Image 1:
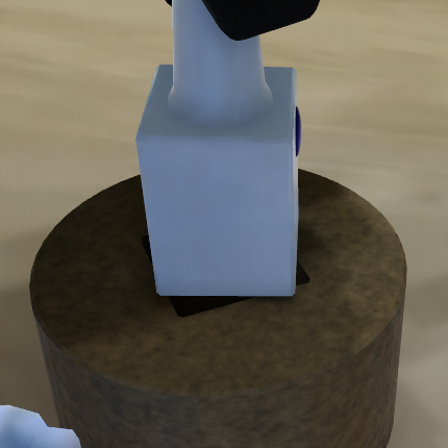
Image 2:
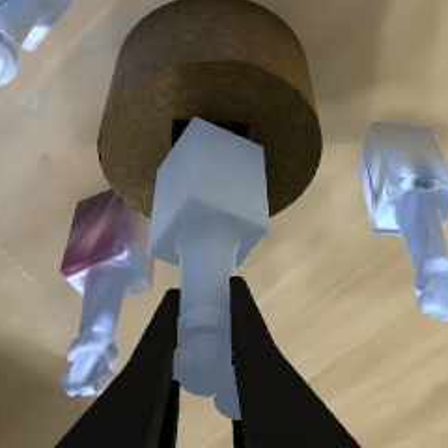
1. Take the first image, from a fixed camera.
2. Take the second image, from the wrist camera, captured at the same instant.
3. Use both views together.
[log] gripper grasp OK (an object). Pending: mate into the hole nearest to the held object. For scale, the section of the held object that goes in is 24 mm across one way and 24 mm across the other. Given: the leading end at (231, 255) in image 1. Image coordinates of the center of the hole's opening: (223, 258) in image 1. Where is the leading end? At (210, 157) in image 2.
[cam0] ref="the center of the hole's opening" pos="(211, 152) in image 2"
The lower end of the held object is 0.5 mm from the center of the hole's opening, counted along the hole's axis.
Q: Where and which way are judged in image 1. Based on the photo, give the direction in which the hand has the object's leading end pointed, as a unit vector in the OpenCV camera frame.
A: [-0.06, 0.78, 0.63]
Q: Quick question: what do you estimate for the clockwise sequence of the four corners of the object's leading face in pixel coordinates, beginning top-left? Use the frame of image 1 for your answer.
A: (174, 215), (298, 216), (295, 298), (156, 298)
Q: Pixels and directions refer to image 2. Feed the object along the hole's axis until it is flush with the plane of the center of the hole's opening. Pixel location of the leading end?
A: (210, 156)
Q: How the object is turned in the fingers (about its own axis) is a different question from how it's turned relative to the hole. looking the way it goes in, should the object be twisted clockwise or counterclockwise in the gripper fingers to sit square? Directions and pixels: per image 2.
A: counterclockwise
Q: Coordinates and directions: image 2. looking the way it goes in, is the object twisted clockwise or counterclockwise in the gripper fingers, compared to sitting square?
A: clockwise
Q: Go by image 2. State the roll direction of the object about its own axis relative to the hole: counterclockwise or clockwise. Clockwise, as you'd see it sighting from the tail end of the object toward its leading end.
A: Clockwise
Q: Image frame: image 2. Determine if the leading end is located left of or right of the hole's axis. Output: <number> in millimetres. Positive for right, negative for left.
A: -0.2
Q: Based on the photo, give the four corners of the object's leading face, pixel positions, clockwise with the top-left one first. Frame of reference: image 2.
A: (194, 114), (264, 145), (224, 198), (156, 169)
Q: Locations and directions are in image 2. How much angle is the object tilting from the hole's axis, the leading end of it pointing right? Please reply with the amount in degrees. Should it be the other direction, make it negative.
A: 0
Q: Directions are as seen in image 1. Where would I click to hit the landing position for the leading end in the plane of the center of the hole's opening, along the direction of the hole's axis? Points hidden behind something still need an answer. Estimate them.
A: (231, 257)
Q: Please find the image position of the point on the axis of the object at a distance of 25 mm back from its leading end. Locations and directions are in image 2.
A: (208, 219)
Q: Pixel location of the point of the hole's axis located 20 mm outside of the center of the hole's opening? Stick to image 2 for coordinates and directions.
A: (210, 201)
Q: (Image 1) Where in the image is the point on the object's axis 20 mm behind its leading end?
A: (225, 165)
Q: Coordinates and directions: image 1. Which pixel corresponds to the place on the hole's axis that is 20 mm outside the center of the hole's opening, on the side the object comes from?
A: (218, 168)
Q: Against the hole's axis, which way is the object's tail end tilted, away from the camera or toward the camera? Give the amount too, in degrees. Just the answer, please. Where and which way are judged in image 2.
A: Toward, 1°
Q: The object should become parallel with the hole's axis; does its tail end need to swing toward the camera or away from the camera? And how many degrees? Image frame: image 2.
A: Away, 1°
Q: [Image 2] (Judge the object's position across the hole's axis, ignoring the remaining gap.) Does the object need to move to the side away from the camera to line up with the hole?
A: No
